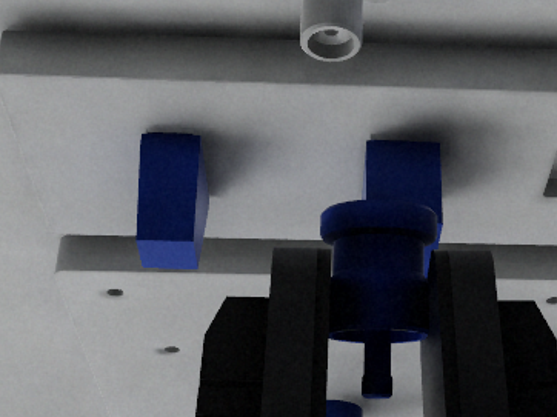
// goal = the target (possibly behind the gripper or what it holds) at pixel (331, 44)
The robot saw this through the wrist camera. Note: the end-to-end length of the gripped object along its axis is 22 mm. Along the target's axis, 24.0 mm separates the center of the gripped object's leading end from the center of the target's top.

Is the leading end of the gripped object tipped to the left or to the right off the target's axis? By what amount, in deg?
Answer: 0°
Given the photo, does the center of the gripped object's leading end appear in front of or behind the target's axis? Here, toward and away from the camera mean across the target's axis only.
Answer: behind
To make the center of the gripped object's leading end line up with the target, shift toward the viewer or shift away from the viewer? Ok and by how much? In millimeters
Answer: toward, 3.1 mm
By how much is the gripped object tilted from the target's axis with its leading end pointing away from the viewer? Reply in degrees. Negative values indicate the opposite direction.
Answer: -15
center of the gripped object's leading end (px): [379, 213]
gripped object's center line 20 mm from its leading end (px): [377, 376]
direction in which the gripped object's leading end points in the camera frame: [0.00, -0.95, 0.31]
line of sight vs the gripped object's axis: 76°
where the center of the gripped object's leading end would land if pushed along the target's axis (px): [378, 59]
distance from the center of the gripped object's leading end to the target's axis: 7.1 mm
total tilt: 15°
